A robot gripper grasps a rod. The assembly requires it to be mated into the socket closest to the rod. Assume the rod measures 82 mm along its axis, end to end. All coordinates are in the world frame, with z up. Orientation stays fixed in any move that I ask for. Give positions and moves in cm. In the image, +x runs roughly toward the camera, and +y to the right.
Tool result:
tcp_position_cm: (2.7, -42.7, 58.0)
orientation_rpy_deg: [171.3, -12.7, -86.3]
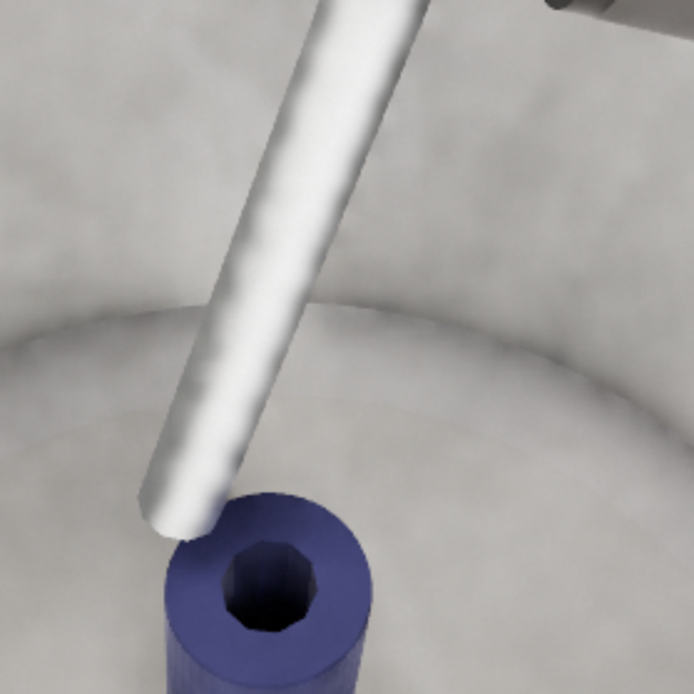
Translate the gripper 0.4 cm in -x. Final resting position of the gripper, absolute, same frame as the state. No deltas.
(2.3, -42.7, 58.0)

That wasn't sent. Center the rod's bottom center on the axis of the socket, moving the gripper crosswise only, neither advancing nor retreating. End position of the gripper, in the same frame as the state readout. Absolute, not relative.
(3.1, -42.0, 58.0)
